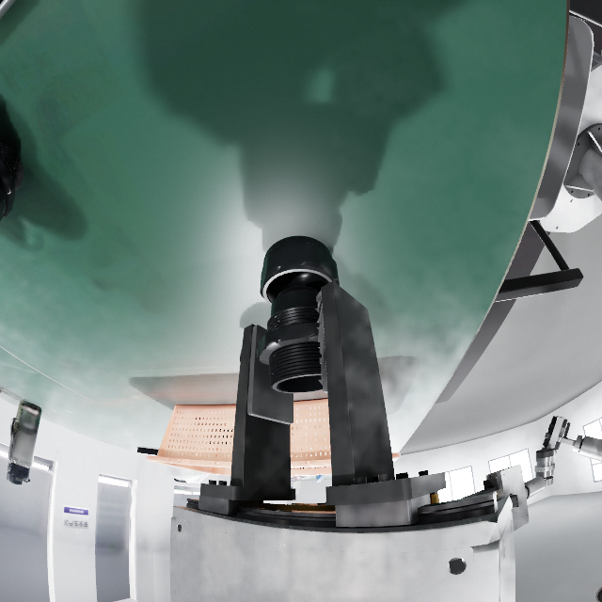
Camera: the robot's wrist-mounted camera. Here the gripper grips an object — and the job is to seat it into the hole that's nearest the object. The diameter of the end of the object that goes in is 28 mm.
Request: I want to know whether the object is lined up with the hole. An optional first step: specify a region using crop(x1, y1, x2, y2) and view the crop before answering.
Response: crop(220, 230, 380, 390)
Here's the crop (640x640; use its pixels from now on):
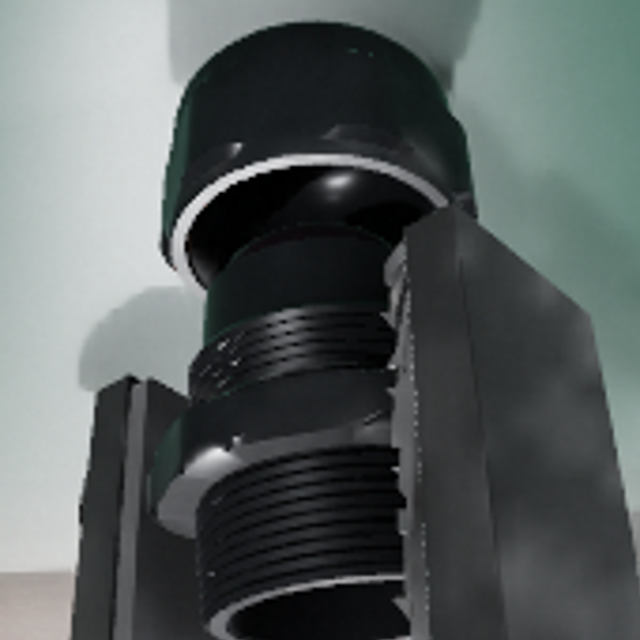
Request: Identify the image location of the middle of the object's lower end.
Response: (311, 266)
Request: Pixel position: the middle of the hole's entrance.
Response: (317, 251)
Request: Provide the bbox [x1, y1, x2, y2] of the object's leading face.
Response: [222, 216, 398, 311]
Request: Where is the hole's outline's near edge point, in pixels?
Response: (314, 165)
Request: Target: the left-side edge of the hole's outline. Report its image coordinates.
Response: (188, 256)
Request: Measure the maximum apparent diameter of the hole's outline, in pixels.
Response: 259 px
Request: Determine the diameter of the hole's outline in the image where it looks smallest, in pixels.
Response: 157 px
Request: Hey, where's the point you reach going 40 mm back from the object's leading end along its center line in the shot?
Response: (344, 570)
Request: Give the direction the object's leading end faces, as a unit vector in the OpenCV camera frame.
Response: [-0.10, -0.85, 0.51]
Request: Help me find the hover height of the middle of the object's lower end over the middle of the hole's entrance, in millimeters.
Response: 2.5 mm
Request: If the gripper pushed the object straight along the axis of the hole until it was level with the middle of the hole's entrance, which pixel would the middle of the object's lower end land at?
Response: (310, 251)
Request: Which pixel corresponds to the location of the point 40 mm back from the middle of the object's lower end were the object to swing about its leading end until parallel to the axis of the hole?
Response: (321, 561)
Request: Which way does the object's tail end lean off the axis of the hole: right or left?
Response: Right
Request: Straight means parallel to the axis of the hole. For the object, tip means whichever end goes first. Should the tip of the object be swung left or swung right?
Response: It should be swung right.
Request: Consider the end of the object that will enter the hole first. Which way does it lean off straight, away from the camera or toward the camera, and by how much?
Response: Toward the camera, 5°
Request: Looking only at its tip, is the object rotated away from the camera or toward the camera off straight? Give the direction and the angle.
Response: Toward the camera, 5°
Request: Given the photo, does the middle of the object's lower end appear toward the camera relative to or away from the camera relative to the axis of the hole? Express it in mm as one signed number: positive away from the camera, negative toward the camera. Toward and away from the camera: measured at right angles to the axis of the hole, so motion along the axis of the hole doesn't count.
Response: -0.2
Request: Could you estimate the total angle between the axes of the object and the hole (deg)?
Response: 6°
